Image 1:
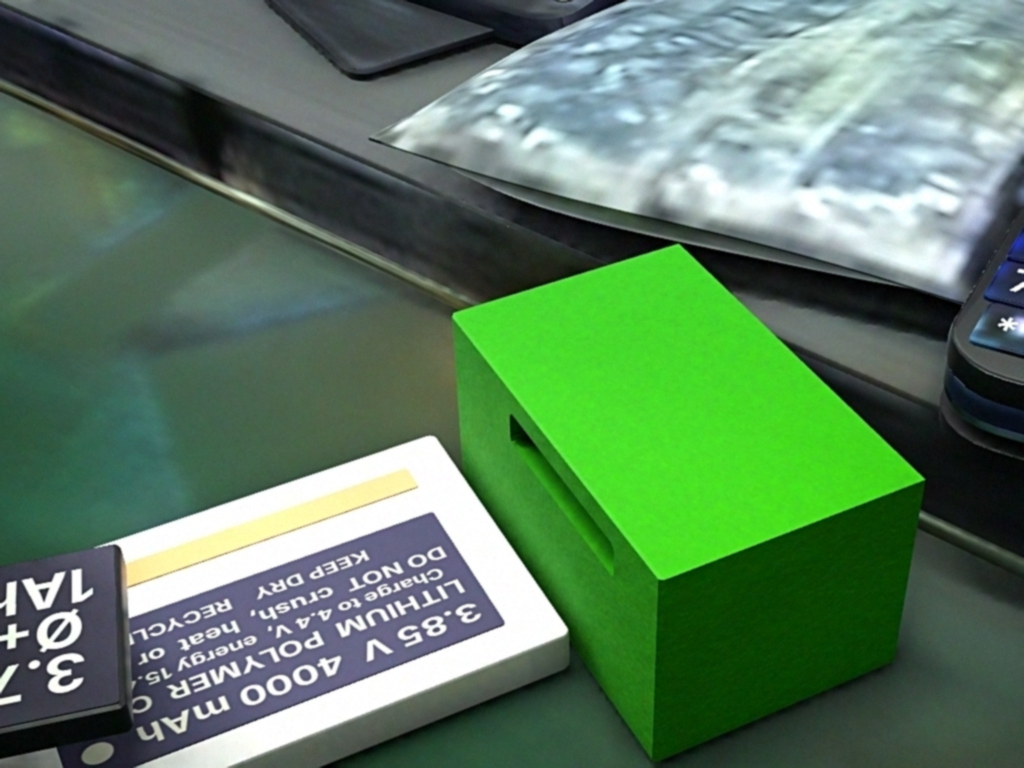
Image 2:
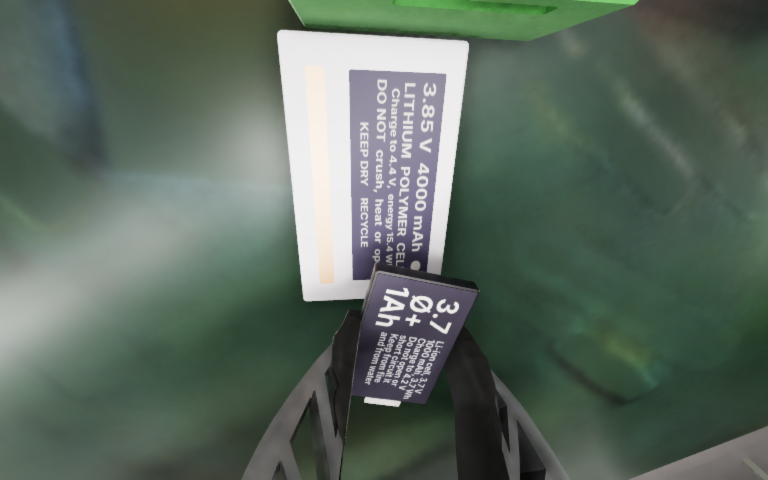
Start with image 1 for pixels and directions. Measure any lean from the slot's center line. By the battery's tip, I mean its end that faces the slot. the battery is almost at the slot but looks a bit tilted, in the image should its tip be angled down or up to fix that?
its tip should be angled up.
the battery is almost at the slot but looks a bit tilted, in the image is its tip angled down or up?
its tip is angled down.
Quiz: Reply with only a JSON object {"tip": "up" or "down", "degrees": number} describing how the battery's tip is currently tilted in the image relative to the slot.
{"tip": "down", "degrees": 8}
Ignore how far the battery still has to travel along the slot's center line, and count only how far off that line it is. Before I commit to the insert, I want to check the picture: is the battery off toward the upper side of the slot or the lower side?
It's off toward the upper side in the picture.
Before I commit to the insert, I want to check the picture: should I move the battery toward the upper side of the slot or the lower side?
Move it toward the lower side in the picture.
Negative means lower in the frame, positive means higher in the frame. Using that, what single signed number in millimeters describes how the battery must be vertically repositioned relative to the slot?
-1.7 mm
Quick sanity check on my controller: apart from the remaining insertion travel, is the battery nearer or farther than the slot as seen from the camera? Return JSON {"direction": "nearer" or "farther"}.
{"direction": "farther"}
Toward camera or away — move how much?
2.8 mm toward the camera.
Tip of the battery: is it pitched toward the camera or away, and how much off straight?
Toward, 10°
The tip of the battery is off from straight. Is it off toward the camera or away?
toward
